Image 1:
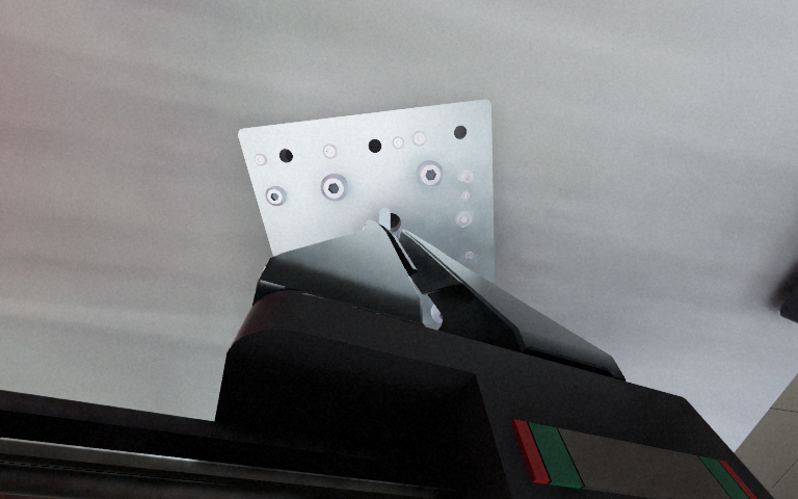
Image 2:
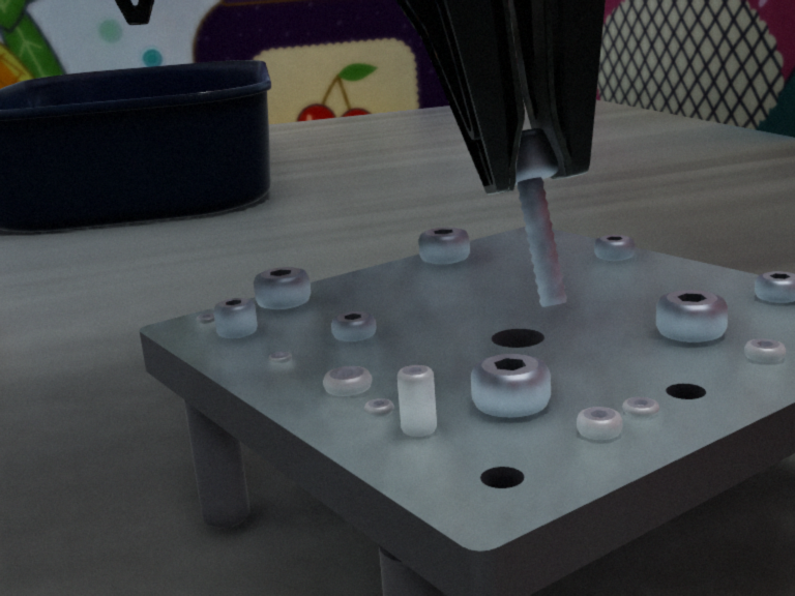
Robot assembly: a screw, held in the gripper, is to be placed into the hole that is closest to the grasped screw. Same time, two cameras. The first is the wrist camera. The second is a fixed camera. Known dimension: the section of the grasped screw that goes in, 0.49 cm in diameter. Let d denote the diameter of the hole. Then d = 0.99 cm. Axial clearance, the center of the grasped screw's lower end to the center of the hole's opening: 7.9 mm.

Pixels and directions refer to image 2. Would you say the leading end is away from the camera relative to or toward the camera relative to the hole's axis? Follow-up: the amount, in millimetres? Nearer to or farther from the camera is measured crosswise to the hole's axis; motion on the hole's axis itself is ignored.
Toward, 4.2 mm
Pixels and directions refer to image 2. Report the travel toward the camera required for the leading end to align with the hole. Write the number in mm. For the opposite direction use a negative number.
-4.2
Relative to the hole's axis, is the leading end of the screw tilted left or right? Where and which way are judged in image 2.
Right
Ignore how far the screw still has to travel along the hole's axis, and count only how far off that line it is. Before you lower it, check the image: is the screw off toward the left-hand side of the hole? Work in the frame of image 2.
No
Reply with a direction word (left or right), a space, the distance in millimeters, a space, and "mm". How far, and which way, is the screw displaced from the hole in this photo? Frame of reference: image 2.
right 6.8 mm
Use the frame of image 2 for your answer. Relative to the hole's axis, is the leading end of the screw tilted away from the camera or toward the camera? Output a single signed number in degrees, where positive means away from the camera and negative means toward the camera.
-17
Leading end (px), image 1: (384, 211)
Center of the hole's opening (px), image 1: (391, 222)
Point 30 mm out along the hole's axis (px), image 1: (393, 241)
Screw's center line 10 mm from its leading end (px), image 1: (384, 223)
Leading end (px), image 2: (554, 304)
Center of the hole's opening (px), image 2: (517, 337)
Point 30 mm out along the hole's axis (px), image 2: (512, 181)
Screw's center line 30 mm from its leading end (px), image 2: (521, 142)
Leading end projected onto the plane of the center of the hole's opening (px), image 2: (555, 345)
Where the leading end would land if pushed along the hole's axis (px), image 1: (384, 208)
